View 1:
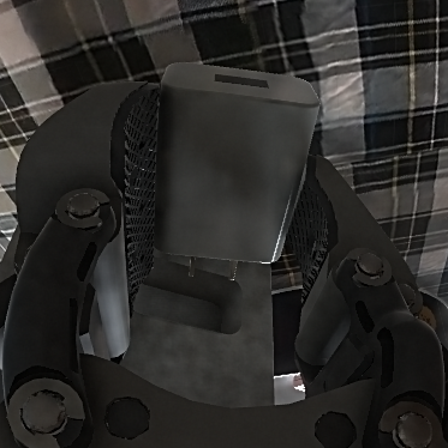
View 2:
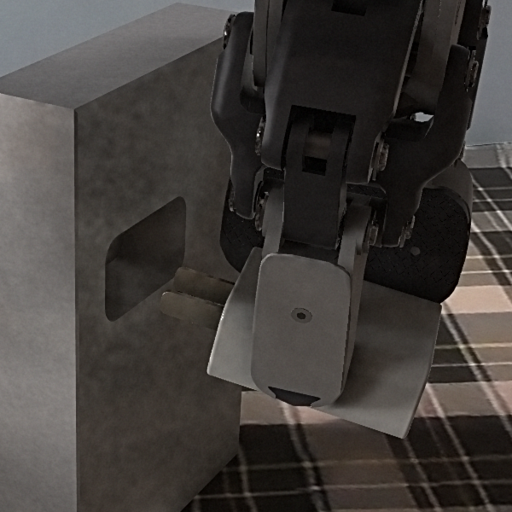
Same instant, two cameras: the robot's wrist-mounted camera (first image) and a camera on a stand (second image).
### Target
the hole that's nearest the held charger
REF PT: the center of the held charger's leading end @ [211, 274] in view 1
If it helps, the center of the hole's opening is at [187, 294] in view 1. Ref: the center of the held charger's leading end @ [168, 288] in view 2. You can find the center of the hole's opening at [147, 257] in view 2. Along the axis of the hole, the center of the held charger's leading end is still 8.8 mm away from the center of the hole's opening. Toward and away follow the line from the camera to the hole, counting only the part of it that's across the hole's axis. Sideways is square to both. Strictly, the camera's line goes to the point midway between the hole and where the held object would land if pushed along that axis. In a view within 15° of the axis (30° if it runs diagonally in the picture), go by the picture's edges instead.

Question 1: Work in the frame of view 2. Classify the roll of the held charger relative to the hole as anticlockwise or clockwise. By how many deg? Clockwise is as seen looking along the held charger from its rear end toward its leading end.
1° clockwise
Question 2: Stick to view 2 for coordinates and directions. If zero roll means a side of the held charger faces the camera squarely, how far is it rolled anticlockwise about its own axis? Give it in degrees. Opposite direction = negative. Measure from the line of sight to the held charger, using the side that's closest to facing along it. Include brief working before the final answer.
Across its leading end, its midline runs from [165, 298] to [170, 277]
Square to the camera, that would run from [164, 300] to [172, 275]
So it's rolled about 30° anticlockwise
So: 30
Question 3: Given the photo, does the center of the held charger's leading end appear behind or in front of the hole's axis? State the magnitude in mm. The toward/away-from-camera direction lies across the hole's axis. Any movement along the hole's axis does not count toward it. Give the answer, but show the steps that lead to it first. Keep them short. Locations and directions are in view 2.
View 2: leading end at [168, 288], hole at [147, 257]
View 1: leading end at [211, 274], hole at [187, 294]
Let g be the gap along the axis, d the offset away from view 2's camera, and s the offset downward in view 2
s ≈ 5.8 mm
In view 2 it looks 6.9 mm out along the axis: 0.89 g + 0.46 d = 6.9
In view 1 it looks 2.6 mm across the axis (right is positive): -0.99 d + 0.11 s = 2.6
Solving: g = 8.8 mm, d = -2.0 mm
So: 2.0 mm in front
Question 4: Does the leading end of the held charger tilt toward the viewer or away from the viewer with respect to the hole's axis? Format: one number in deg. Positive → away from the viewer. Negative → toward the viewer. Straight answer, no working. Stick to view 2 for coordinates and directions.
-19
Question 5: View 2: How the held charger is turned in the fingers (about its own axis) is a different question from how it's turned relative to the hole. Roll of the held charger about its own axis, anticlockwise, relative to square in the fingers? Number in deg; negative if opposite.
1
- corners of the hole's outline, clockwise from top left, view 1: [136, 251], [242, 280], [241, 337], [123, 309]
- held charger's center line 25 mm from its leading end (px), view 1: [220, 211]
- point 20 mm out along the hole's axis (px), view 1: [209, 262]
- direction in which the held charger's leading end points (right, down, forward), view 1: [-0.13, 0.84, 0.52]
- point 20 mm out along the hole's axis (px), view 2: [218, 277]
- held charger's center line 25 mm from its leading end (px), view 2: [266, 319]
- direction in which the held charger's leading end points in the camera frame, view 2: [-0.94, -0.30, 0.17]
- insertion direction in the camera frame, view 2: [-0.84, -0.24, 0.48]
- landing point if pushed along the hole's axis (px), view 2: [137, 279]
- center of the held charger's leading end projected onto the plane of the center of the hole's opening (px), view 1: [201, 287]
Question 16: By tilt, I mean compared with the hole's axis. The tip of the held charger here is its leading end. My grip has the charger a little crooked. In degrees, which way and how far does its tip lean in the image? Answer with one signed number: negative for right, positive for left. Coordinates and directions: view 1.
-18°
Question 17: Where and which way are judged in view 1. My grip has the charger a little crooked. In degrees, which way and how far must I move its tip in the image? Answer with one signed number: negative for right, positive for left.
18°
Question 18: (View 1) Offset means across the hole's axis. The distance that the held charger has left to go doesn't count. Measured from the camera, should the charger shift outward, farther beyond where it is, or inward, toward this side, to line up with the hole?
Inward
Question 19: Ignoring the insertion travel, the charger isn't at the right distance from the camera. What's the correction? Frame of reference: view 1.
Bring it closer to the camera.
